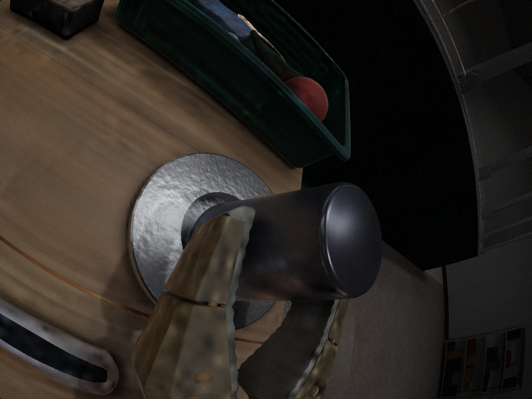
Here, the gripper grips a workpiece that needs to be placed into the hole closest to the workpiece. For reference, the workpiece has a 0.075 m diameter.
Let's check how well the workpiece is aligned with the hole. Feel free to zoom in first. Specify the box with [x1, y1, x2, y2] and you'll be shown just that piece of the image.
[100, 109, 390, 399]
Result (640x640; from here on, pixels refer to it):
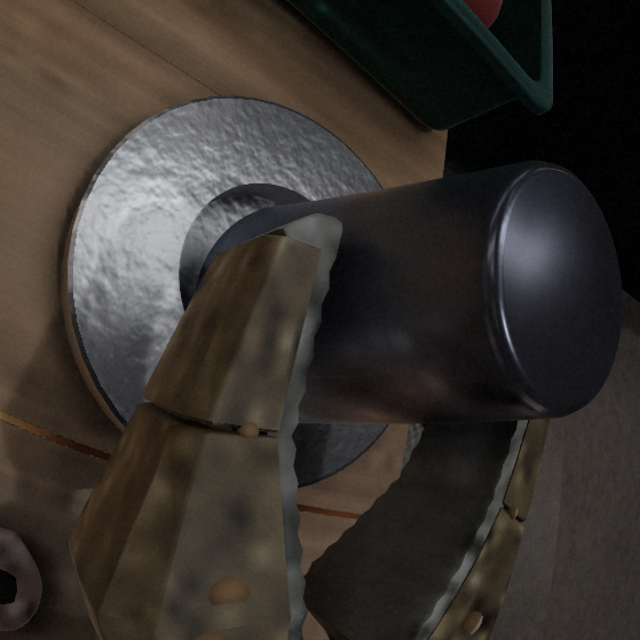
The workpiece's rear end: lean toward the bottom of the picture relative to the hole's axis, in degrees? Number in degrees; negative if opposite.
+4
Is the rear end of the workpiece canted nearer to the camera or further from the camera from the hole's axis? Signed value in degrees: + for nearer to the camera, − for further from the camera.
+6
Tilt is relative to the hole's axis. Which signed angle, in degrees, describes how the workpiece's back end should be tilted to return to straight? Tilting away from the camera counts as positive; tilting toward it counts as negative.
+6°
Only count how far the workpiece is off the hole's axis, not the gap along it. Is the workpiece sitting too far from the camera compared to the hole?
No
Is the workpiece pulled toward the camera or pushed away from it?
pulled
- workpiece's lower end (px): (298,313)
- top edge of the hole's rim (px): (251,183)
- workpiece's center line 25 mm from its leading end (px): (338,311)
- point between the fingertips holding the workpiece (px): (414,295)
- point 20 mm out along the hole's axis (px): (309,272)
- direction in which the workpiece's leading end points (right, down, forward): [-0.60, 0.22, 0.77]
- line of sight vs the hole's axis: 33°
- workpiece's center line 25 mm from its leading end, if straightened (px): (343,303)
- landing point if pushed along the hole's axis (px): (281,317)
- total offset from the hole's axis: 13 mm
